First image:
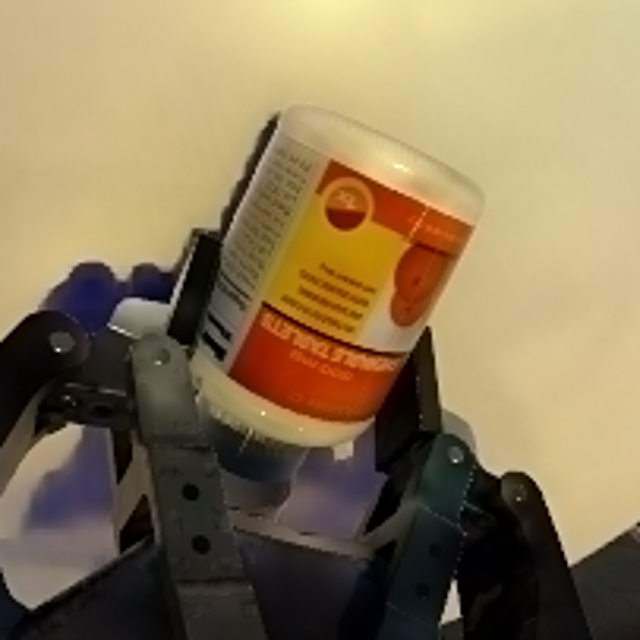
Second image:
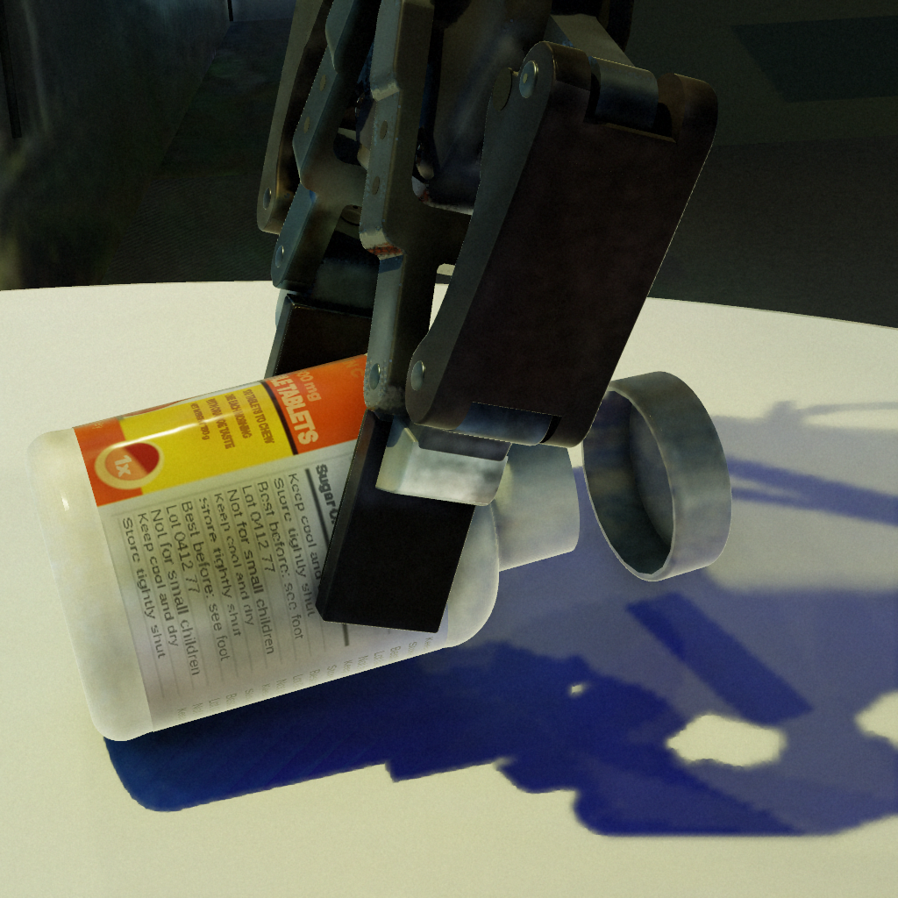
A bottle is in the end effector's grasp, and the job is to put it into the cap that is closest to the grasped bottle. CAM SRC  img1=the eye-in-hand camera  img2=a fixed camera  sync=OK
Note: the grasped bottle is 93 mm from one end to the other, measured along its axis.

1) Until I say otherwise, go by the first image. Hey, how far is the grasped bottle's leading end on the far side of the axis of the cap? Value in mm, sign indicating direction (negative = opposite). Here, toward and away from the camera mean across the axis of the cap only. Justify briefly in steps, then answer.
The first image: leading end at (242, 442), cap at (232, 467)
The second image: leading end at (545, 462), cap at (626, 482)
Let g be the gap along the axis, d the offset away from the first image's camera, and s the offset to the right in the first image
s ≈ 0.1 mm
In the first image it looks 8.0 mm out along the axis: 0.78 g + 0.63 d = 8.0
In the second image it looks -7.4 mm across the axis (down is positive): 0.76 d - 0.65 s = -7.4
Solving: g = 18.1 mm, d = -9.7 mm
=> -9.7
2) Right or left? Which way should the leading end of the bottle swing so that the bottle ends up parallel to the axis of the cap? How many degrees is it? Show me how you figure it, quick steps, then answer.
Leading end at (242, 442)
50 mm back along its center line: (319, 292)
If it were straight, that would be at (301, 291)
The difference has a component of 17.7 px right
At about 3.91 px/mm, that's 17.7 / 3.91 = 4.5 mm
Its rear end leans asin(4.5 / 50) = 5° that way, so its leading end points left
=> Right, 5°
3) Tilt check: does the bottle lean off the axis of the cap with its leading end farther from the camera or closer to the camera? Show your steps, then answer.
If it were straight, the bottle would be seen about 54° from end-on
It's seen about 60° from end-on
Its rear end leans 60 - 54 = 6° farther from the camera, so its leading end points closer to the camera
=> Closer
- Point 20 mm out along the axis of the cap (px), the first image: (251, 420)
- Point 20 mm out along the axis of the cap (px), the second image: (534, 506)
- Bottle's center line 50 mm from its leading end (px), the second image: (289, 531)
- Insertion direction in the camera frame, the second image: [0.92, -0.22, 0.34]
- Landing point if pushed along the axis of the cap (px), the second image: (630, 441)
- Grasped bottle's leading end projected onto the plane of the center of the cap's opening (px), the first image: (225, 485)
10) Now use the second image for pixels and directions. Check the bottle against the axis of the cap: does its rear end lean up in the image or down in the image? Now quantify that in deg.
Down, 1°
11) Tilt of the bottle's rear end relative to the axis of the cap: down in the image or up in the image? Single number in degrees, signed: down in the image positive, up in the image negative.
1
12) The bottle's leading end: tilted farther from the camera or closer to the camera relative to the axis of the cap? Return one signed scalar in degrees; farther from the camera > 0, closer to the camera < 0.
-8
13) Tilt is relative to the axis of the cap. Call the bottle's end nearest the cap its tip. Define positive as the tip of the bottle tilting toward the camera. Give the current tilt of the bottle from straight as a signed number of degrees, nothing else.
8
